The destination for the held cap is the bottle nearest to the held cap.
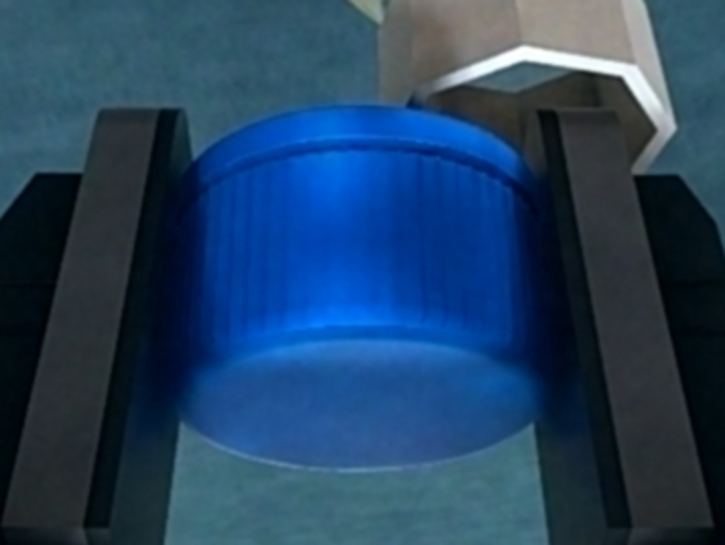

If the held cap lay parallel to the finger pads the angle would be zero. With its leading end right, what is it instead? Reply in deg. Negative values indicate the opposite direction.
-1
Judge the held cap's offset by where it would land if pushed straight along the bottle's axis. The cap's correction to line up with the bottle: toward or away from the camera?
Toward
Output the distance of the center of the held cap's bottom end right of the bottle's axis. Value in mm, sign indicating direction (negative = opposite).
-15.0
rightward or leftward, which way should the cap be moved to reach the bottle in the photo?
rightward
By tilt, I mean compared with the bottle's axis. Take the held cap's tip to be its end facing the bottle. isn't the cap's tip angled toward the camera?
yes
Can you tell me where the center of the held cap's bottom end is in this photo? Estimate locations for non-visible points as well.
(357, 204)
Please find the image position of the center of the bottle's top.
(527, 142)
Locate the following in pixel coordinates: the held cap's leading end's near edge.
(338, 103)
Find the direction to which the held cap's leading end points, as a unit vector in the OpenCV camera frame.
[-0.01, -0.77, 0.64]
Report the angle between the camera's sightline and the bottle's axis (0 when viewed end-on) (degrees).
54
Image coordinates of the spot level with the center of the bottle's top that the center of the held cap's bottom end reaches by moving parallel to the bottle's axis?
(356, 164)
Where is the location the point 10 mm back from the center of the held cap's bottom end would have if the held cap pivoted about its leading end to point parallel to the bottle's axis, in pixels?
(360, 309)
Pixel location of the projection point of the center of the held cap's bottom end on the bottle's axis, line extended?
(533, 182)
